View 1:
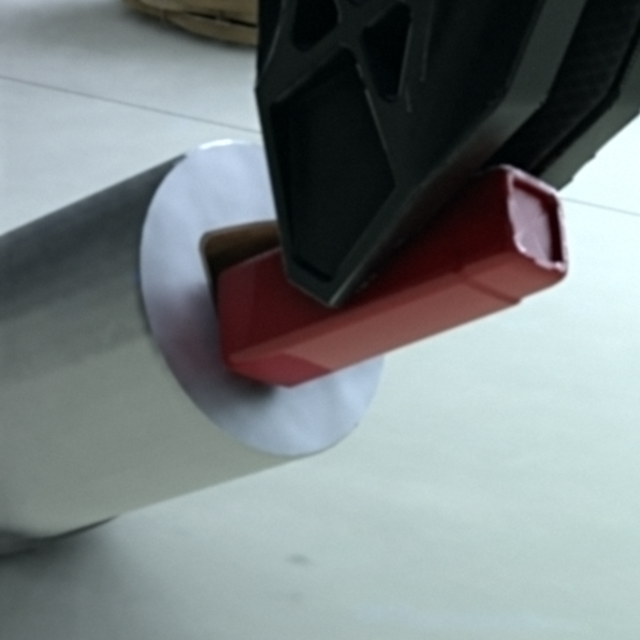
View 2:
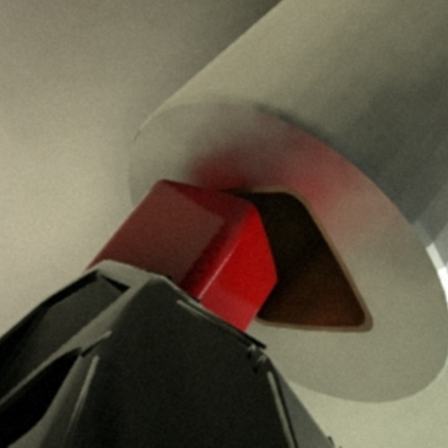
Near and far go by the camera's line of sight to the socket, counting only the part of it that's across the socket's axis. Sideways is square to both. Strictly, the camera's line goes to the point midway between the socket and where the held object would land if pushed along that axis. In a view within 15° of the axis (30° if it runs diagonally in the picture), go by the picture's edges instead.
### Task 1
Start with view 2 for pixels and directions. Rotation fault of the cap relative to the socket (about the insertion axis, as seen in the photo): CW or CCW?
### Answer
CW
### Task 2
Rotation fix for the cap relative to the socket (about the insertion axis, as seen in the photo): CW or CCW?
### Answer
CCW
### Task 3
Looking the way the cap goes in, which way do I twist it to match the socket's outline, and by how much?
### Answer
Counterclockwise, 22°
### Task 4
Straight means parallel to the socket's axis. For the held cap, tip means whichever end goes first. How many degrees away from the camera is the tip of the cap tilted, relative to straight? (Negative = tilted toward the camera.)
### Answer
-2°
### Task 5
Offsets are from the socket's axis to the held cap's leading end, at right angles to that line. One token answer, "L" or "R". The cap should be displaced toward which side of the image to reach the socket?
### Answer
R
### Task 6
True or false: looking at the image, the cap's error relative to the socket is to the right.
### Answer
False
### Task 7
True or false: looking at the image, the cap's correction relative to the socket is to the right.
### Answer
True
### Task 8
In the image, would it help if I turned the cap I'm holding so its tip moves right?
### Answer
Yes
